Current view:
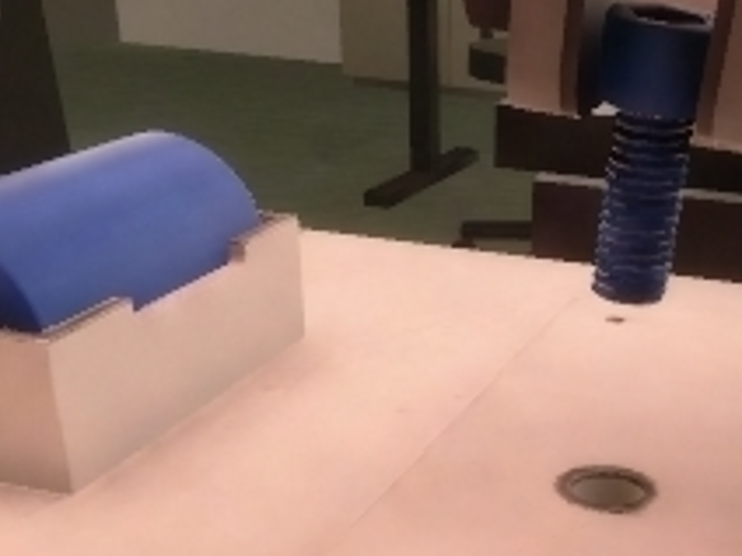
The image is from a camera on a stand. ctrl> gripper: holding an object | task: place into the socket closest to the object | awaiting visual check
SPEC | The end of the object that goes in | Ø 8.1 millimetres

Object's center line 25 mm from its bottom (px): (664, 48)
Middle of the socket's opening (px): (608, 488)
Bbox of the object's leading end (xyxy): [590, 277, 665, 308]
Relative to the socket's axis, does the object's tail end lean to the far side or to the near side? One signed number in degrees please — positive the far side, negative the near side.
-5
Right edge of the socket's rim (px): (645, 490)
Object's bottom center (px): (628, 292)
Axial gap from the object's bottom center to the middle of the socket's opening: 24 mm
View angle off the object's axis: 68 degrees
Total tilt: 6 degrees
